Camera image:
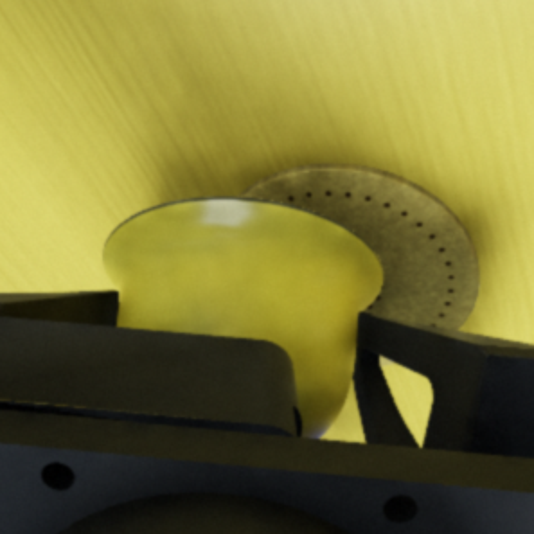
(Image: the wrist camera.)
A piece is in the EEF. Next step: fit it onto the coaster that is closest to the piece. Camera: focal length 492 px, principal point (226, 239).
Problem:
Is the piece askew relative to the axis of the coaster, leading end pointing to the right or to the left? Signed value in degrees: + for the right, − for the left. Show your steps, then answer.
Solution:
Leading end at (240, 277)
10 mm back along its center line: (238, 305)
If it were straight, that would be at (232, 299)
The difference has a component of 6.2 px to the right
At about 3.12 px/mm, that's 6.2 / 3.12 = 2.0 mm
Its back end leans asin(2.0 / 10) = 12° that way, so its leading end points to the left
Answer: -12
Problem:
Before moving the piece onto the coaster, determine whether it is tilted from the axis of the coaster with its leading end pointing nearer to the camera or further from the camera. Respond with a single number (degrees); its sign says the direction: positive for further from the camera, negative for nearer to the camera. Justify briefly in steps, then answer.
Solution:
Leading end at (240, 277)
10 mm back along its center line: (238, 305)
If it were straight, that would be at (232, 299)
The difference has a component of 6.2 px further from the camera
At about 2.11 px/mm, that's 6.2 / 2.11 = 2.9 mm
Its back end leans asin(2.9 / 10) = 17° that way, so its leading end points nearer to the camera
Answer: -17
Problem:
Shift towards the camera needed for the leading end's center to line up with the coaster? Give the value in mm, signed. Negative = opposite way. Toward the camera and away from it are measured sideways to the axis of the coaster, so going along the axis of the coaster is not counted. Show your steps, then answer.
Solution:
Leading end at (240, 277), coaster at (333, 284)
Gap along the axis ≈ 18.0 mm
Pushed straight on, it lands at (252, 244)
Its miss has a component of 18.9 px nearer to the camera
Scale that way ≈ 2.05 px/mm
Offset = 18.9 / 2.05 = 9.2 mm
Answer: -9.2
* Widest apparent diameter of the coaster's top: 274 px
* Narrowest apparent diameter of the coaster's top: 196 px
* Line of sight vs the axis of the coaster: 44 degrees
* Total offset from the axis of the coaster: 32.9 mm
